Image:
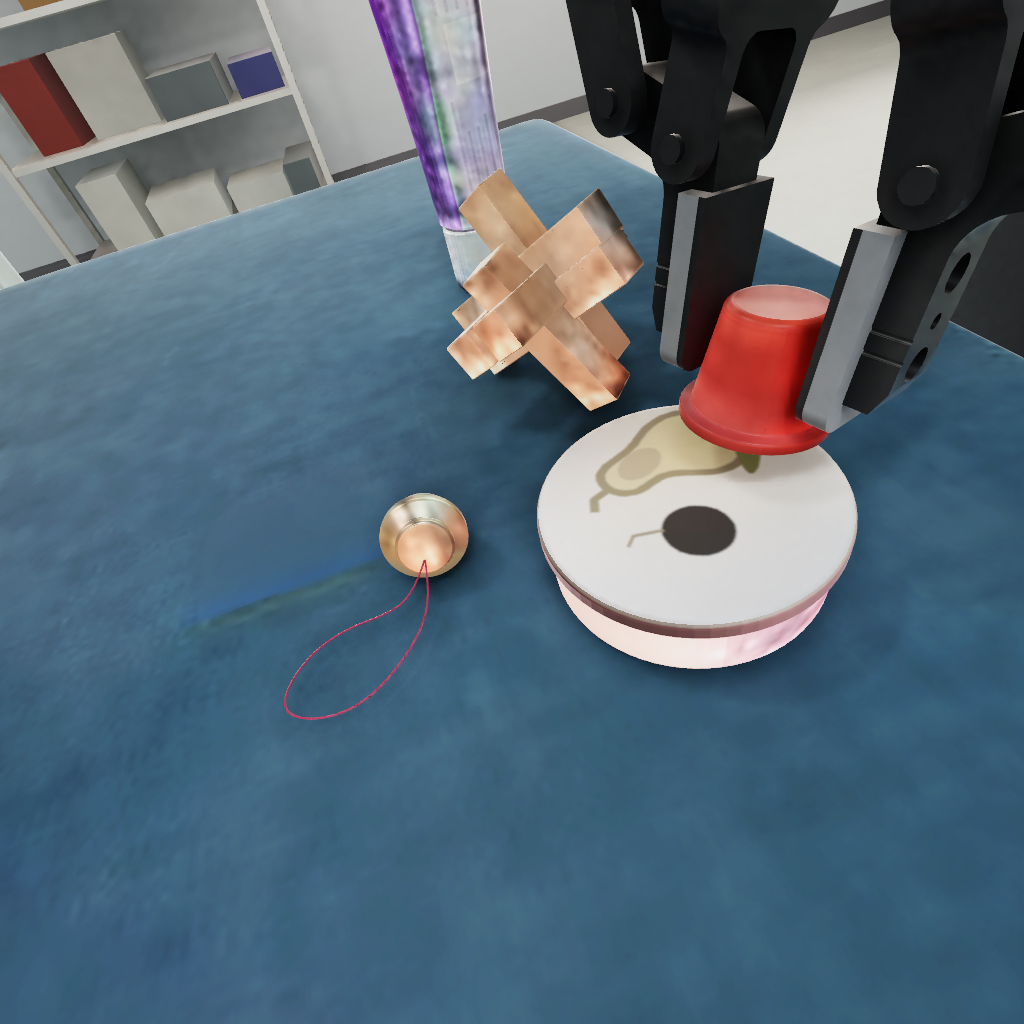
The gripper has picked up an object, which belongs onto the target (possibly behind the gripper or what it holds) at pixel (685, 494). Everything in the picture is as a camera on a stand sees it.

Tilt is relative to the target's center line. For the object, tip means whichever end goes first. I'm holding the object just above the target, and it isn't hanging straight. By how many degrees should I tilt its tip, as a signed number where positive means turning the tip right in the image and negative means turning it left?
6°
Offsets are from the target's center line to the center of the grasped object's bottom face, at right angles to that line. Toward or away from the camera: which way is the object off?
Away from the camera
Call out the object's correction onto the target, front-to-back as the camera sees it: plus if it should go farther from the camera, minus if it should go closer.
-17.4 mm
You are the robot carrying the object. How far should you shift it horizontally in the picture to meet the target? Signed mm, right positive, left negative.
-13.4 mm
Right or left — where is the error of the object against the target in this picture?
Right
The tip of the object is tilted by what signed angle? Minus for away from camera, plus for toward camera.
+7°
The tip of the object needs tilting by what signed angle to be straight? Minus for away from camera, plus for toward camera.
-7°
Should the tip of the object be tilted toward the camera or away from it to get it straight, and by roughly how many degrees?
Away from the camera, 7°
